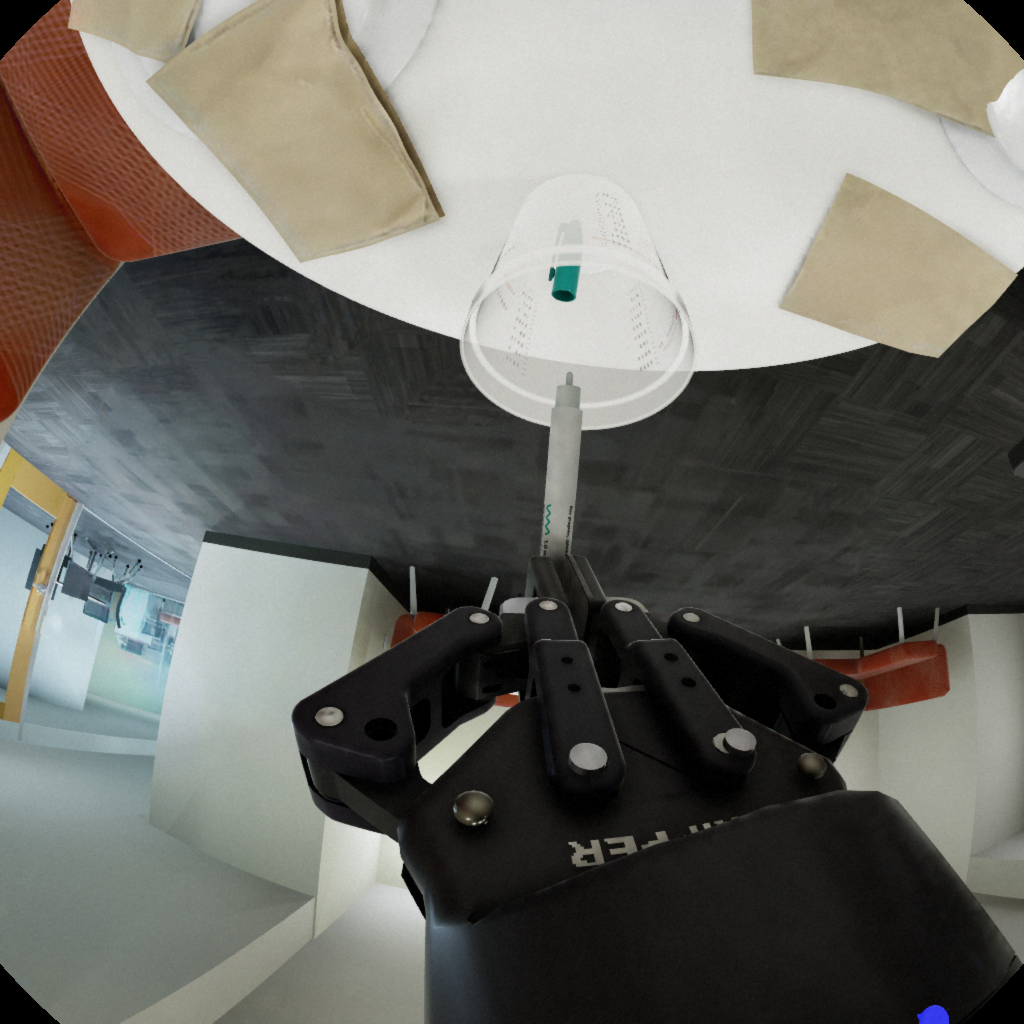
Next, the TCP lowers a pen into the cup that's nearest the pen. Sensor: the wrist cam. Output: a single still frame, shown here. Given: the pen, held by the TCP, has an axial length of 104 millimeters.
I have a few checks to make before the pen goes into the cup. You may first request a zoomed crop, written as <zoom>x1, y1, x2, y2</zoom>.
<zoom>230, 130, 750, 650</zoom>
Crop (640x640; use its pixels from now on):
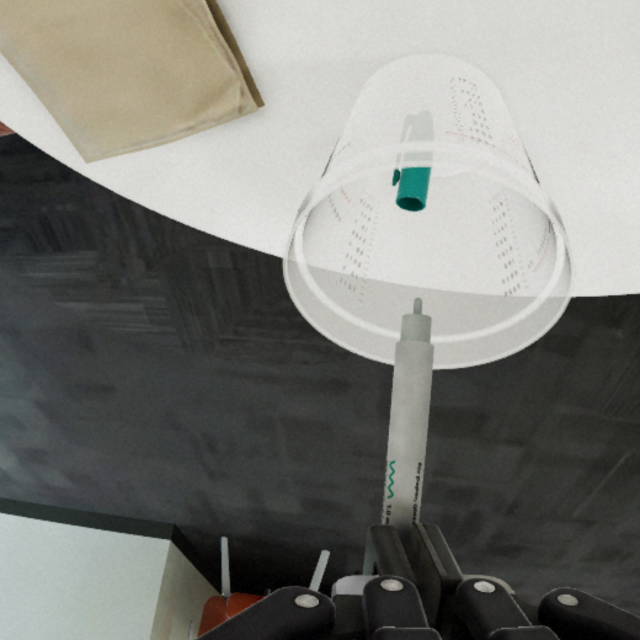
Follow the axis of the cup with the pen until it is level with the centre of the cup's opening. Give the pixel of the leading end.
(419, 278)
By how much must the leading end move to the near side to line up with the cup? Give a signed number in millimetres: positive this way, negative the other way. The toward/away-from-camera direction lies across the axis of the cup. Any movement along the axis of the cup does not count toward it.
-3
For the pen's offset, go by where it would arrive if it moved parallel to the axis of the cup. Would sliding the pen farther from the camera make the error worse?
No
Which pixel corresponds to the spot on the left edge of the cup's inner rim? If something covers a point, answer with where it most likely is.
(288, 280)
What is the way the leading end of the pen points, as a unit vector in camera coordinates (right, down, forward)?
[0.09, -1.00, 0.00]
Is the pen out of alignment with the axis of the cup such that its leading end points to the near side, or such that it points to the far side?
near side
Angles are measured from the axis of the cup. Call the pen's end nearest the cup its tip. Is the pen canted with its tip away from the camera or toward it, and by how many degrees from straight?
Tip toward the camera, 25.2°
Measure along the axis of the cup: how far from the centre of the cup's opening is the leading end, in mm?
9 mm
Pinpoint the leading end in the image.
(418, 297)
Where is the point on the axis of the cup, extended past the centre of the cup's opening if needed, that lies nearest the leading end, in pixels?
(428, 303)
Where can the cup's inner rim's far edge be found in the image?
(424, 367)
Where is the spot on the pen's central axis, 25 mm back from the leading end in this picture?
(412, 376)
